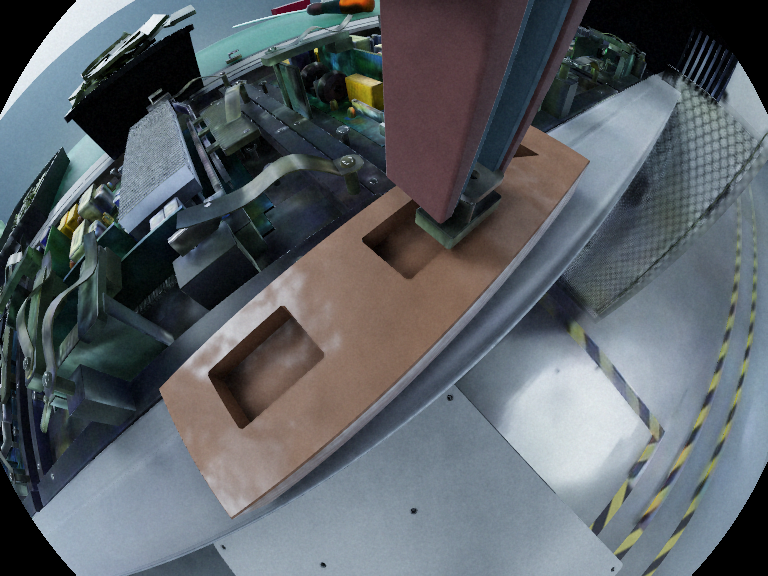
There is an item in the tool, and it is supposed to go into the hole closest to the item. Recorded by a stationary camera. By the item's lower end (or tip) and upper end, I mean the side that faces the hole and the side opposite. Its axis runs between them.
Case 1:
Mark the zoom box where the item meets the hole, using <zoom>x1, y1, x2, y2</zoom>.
<zoom>300, 140, 560, 400</zoom>
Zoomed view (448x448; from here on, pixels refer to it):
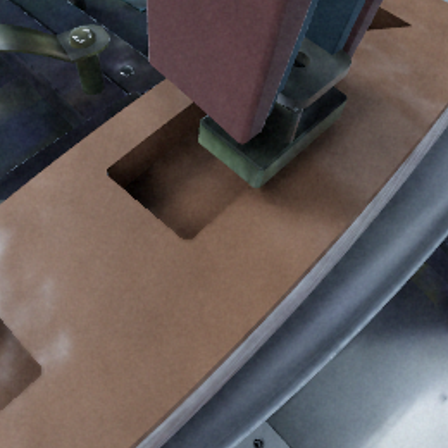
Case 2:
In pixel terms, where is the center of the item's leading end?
(273, 126)
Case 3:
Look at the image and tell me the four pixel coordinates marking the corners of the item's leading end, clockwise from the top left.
(196, 140), (285, 74), (342, 115), (256, 190)
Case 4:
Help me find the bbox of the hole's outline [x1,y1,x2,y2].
[103, 80, 305, 243]
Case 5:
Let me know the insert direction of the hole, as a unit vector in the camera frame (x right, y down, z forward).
[0.08, 0.45, 0.89]
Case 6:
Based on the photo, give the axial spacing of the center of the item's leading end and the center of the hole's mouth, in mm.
2
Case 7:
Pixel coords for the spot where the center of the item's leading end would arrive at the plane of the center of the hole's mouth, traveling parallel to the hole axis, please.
(271, 135)
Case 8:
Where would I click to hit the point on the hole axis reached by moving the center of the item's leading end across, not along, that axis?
(207, 142)
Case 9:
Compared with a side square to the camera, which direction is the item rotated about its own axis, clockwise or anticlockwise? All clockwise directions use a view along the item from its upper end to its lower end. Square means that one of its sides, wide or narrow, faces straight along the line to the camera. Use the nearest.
Clockwise
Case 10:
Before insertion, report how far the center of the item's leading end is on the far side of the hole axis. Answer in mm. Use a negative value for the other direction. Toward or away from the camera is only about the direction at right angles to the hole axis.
5
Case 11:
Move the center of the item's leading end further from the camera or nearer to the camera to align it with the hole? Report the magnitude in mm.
5 mm nearer
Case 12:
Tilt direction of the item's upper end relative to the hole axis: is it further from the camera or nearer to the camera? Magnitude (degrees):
1 degree nearer
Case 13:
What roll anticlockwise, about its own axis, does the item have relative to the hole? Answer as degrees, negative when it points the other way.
-2
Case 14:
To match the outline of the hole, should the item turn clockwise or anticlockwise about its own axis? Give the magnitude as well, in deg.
2 degrees anticlockwise
